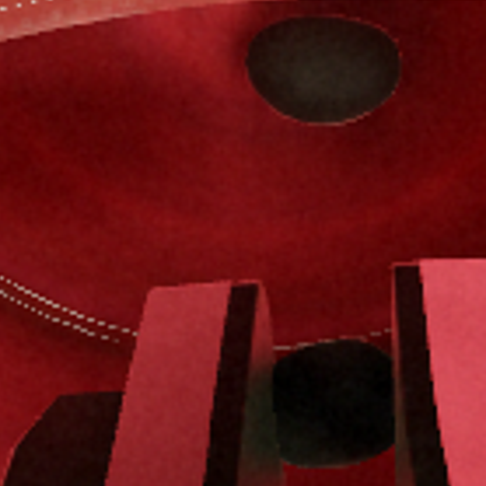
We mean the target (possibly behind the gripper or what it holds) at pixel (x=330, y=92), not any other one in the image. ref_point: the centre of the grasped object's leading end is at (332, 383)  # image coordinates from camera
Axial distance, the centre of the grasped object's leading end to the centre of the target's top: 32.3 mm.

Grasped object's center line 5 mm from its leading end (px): (337, 437)
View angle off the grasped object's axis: 42 degrees
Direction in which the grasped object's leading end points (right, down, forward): [-0.14, -0.67, 0.73]
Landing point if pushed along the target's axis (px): (301, 119)
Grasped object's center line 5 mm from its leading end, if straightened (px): (338, 435)

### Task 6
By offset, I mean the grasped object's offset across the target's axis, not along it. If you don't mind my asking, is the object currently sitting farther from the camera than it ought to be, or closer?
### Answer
farther

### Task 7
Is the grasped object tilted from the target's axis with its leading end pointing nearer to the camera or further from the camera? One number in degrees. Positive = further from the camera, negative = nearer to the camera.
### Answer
-2

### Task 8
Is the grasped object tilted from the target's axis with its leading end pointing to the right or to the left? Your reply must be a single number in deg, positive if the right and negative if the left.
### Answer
0
